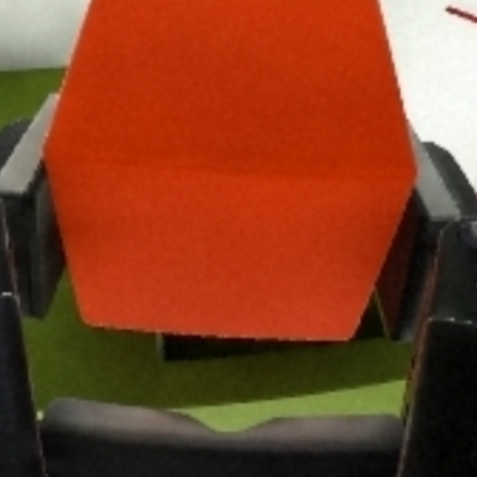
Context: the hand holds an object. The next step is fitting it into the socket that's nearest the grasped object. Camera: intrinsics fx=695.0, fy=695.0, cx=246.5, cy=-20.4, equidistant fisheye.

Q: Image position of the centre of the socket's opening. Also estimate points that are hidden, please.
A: (264, 254)
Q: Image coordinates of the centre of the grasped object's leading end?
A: (222, 231)
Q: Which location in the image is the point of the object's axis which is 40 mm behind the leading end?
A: (233, 88)
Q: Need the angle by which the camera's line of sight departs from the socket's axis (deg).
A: 34°
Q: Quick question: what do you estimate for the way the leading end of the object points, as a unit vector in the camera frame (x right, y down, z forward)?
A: [-0.07, 0.83, 0.56]
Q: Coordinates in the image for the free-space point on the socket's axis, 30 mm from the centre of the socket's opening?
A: (262, 170)
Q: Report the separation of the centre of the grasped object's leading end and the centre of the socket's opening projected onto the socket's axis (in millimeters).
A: 19.4 mm
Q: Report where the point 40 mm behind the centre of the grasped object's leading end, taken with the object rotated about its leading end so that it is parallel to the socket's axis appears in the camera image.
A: (207, 85)
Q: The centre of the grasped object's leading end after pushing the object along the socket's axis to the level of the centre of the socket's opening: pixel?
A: (227, 281)
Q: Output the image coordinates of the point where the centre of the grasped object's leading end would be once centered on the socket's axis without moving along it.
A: (263, 203)
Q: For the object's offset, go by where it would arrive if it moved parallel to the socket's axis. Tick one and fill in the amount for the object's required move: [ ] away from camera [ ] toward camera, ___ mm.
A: Away from camera, 6.7 mm
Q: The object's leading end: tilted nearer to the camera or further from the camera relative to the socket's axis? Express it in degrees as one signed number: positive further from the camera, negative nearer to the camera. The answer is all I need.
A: 1
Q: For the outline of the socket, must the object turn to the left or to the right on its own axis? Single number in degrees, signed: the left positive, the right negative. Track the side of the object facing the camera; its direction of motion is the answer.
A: -7
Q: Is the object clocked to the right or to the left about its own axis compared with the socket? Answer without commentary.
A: Left
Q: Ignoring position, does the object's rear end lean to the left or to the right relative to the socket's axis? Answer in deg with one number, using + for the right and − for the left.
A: 6
